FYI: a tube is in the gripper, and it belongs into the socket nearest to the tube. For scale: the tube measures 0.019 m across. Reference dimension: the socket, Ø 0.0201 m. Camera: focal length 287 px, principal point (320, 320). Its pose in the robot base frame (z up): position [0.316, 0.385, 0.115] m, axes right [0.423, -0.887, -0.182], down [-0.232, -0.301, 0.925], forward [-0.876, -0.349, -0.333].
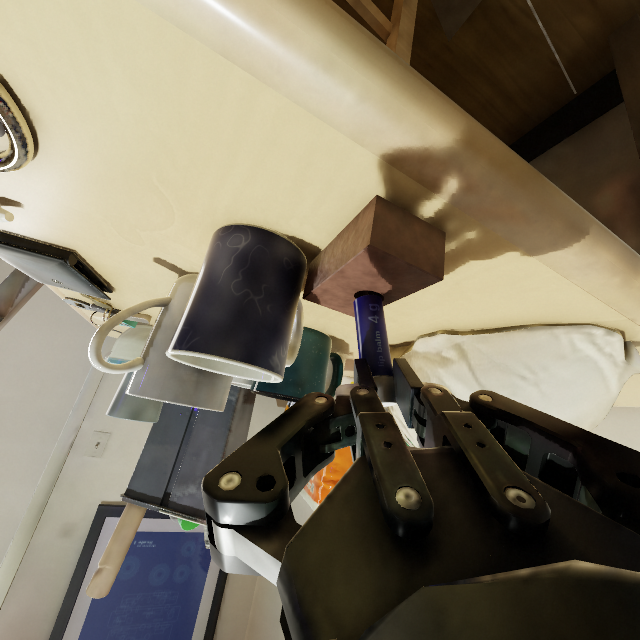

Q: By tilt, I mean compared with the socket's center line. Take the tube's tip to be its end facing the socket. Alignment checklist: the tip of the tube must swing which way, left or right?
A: right

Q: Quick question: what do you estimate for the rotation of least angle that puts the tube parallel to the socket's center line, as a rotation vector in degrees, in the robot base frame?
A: [-10, -9, 0]

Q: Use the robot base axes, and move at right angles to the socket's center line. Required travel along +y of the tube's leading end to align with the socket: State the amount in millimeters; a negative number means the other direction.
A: -0.5

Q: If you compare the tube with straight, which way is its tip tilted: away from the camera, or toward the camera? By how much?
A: Away from the camera, 2.8 degrees

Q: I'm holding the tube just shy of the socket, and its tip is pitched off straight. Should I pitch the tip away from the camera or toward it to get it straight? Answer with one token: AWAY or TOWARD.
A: TOWARD

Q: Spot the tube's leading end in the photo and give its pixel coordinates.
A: (367, 301)

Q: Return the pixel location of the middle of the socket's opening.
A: (368, 297)

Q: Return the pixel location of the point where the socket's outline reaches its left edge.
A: (353, 295)

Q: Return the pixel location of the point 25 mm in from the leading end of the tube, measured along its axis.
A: (372, 336)

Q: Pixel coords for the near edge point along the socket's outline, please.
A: (369, 290)

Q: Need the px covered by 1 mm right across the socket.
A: 1.5

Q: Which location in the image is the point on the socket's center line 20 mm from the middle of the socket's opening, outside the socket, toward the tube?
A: (365, 325)

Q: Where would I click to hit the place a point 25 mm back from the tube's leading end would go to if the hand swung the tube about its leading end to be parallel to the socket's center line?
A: (362, 336)

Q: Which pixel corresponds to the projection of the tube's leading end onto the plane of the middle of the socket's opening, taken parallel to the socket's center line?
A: (368, 297)
